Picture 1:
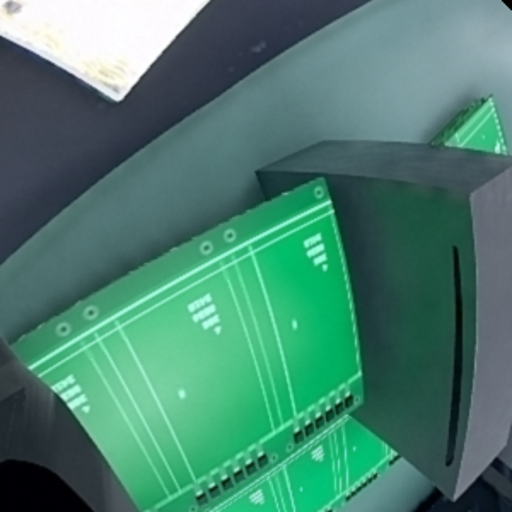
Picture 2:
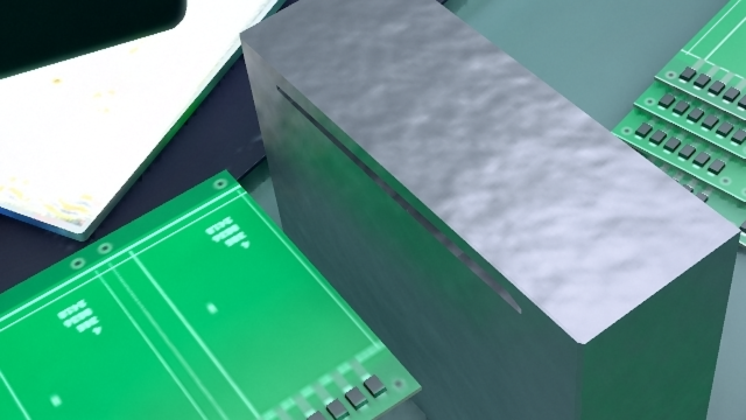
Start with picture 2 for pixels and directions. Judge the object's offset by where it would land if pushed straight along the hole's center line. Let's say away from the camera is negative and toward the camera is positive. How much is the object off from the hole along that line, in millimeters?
-37 mm
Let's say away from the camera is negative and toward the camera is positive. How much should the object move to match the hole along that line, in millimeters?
+37 mm
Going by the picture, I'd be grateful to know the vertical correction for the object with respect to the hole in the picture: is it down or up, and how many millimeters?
Up, 6 mm
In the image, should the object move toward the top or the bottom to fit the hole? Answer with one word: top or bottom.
top
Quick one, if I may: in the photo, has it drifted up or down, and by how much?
Down, 6 mm
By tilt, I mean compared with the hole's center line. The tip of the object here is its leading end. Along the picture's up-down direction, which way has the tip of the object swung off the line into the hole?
Downward
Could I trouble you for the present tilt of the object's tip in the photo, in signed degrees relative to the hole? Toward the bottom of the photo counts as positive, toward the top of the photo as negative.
+2°
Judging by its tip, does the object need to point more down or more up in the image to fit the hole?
up
